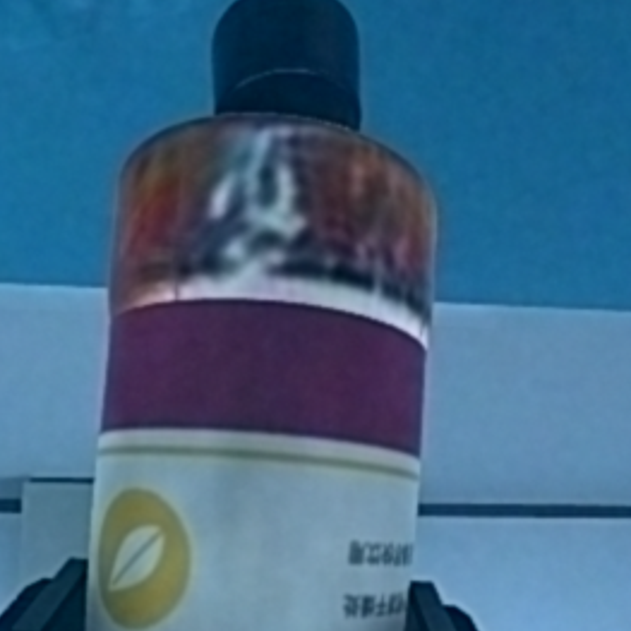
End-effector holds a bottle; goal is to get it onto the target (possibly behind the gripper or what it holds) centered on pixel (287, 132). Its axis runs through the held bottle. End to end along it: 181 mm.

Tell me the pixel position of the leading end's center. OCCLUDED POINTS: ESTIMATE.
(277, 191)

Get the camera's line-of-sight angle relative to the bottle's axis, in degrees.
65.7

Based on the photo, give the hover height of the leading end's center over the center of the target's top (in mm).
14.0

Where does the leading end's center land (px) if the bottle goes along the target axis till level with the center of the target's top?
(276, 130)

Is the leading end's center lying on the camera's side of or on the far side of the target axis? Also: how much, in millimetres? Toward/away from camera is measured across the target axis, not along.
0.6 mm to the camera's side

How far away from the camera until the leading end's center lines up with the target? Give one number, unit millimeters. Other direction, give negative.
0.6

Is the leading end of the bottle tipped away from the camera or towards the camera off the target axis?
towards

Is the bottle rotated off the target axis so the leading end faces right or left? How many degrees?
6.0 deg right

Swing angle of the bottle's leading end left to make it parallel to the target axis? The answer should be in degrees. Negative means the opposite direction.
6.0
